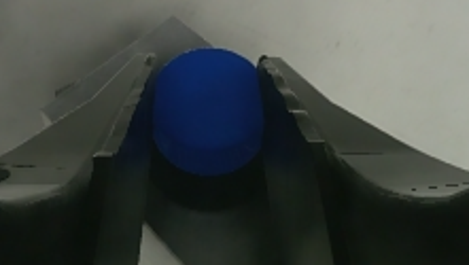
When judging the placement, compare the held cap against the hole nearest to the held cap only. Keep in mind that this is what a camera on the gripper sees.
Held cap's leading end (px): (209, 119)
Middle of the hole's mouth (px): (209, 146)
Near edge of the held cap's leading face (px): (208, 176)
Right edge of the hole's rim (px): (273, 147)
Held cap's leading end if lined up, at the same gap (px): (209, 143)
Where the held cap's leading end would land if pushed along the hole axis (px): (209, 122)
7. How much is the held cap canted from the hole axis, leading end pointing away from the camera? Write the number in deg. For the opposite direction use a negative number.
1.0
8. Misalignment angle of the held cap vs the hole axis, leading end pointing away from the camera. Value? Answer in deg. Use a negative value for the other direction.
1.0
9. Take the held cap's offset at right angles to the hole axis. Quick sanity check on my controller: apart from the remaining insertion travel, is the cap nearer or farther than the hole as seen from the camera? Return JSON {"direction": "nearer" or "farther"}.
{"direction": "farther"}
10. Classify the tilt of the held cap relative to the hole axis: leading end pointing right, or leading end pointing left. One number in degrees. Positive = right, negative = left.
-0.2
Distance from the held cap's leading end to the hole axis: 7 mm
